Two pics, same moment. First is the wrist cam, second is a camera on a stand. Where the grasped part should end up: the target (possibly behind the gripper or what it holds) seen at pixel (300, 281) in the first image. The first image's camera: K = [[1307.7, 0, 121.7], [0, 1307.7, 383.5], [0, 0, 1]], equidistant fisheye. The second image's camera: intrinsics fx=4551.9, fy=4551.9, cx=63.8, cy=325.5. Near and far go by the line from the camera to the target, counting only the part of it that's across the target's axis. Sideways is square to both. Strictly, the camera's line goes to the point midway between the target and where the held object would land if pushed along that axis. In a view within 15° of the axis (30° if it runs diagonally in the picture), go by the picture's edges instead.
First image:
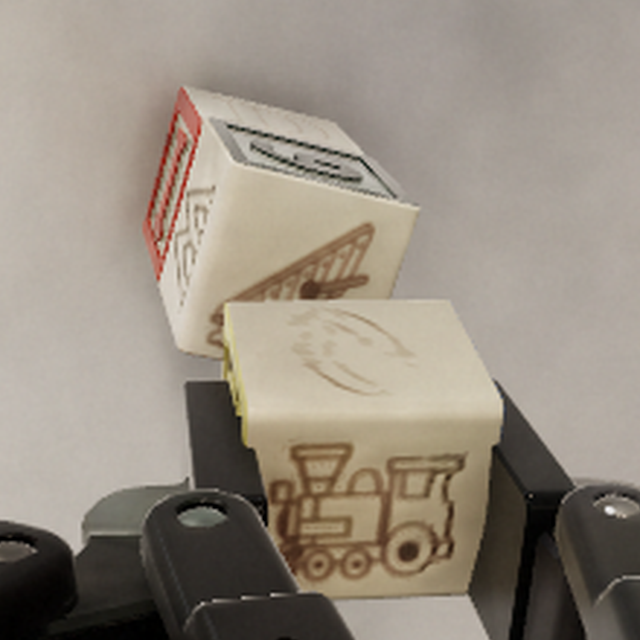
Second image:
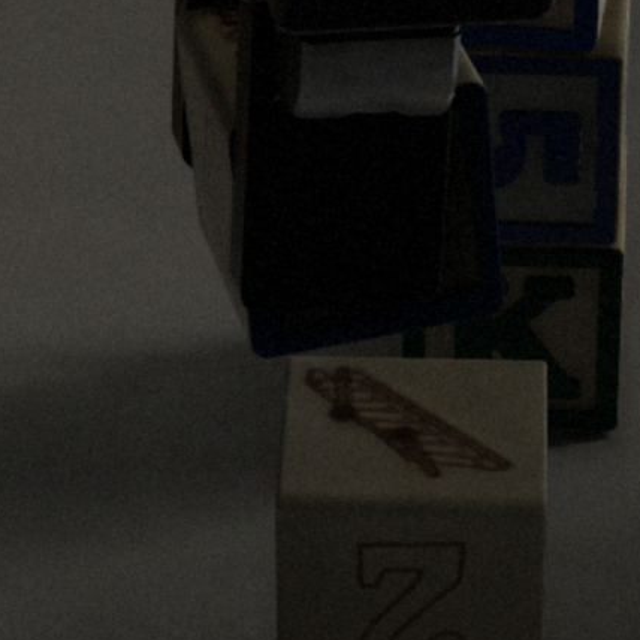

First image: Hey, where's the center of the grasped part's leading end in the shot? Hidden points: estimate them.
(331, 389)

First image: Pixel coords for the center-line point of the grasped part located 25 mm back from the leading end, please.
(362, 492)

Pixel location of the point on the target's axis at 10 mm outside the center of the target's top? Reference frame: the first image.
(315, 306)

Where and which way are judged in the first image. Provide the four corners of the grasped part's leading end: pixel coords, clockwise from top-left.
(223, 297), (448, 295), (426, 474), (218, 479)

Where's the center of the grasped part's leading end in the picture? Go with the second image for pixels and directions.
(349, 274)

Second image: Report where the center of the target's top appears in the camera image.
(414, 425)

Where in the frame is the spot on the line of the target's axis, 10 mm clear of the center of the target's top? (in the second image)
(414, 352)

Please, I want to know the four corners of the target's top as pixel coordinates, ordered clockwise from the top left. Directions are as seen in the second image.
(286, 350), (549, 355), (549, 505), (273, 499)

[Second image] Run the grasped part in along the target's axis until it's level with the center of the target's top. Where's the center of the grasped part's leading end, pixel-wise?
(349, 434)

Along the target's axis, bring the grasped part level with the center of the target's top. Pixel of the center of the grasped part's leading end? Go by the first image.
(298, 328)

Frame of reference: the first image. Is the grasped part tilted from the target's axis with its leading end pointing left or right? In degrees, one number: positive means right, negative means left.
+5

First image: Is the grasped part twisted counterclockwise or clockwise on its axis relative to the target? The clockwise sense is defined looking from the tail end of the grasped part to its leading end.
counterclockwise

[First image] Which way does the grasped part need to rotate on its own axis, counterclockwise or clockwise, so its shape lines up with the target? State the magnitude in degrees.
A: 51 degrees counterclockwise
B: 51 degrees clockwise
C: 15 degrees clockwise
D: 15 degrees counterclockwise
C

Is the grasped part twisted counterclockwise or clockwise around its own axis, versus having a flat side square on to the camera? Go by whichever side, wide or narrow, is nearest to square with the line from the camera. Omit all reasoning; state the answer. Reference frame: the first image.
clockwise

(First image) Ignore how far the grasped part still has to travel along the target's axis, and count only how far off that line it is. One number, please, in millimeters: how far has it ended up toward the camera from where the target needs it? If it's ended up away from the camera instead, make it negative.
-6.6 mm

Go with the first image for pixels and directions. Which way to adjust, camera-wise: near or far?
Near.

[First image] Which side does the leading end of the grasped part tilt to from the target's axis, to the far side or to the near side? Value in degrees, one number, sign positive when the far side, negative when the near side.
-2

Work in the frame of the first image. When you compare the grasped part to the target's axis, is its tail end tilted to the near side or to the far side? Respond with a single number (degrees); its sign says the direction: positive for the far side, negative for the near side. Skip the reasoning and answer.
+2

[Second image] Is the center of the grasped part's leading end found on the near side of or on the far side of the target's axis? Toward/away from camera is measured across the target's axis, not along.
near side

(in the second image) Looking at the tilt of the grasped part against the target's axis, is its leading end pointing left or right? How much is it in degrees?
right, 5 degrees

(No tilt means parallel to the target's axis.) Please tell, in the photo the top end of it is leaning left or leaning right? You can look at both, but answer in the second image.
left
